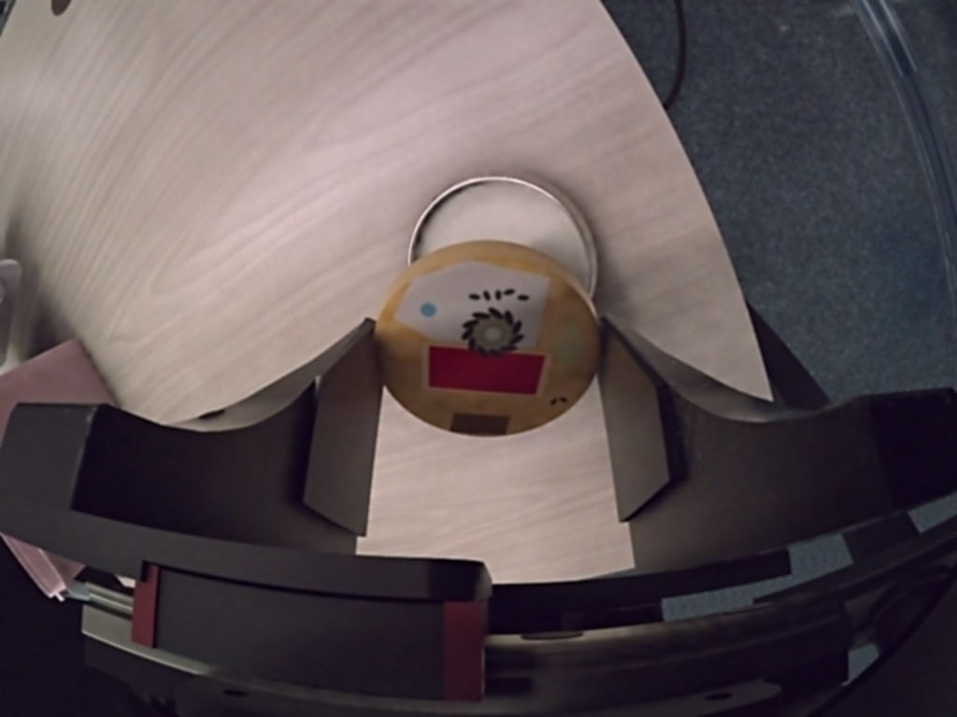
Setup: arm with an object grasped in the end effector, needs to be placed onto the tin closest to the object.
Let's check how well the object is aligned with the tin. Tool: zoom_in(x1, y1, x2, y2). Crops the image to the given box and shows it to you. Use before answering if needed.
zoom_in(270, 30, 720, 480)
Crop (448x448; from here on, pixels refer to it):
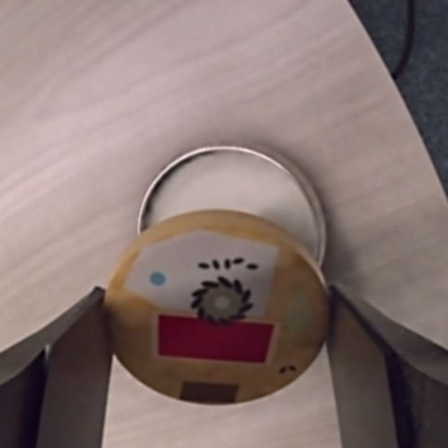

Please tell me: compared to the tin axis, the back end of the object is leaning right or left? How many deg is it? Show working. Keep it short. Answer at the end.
Leading end at [216, 310]
10 mm back along its center line: [216, 330]
If it were straight, that would be at [208, 323]
The difference has a component of 7.6 px right
At about 3.28 px/mm, that's 7.6 / 3.28 = 2.3 mm
Its back end leans asin(2.3 / 10) = 13° that way, so its leading end points left
So: right, 13°

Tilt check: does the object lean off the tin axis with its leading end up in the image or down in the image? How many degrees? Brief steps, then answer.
Leading end at [216, 310]
10 mm back along its center line: [216, 330]
If it were straight, that would be at [208, 323]
The difference has a component of 7.6 px down in the image
At about 3.07 px/mm, that's 7.6 / 3.07 = 2.5 mm
Its back end leans asin(2.5 / 10) = 14° that way, so its leading end points up in the image
So: up, 14°

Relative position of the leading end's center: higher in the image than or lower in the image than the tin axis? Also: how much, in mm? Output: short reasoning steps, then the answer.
Leading end at [216, 310], tin at [224, 240]
Gap along the axis ≈ 22.2 mm
Pushed straight on, it lands at [231, 288]
Its miss has a component of 47.3 px down in the image
Scale that way ≈ 2.71 px/mm
Offset = 47.3 / 2.71 = 17.5 mm
So: lower, 17.5 mm
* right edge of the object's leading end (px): [326, 306]
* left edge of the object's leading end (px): [107, 315]
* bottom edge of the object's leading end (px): [215, 388]
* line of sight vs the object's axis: 37°
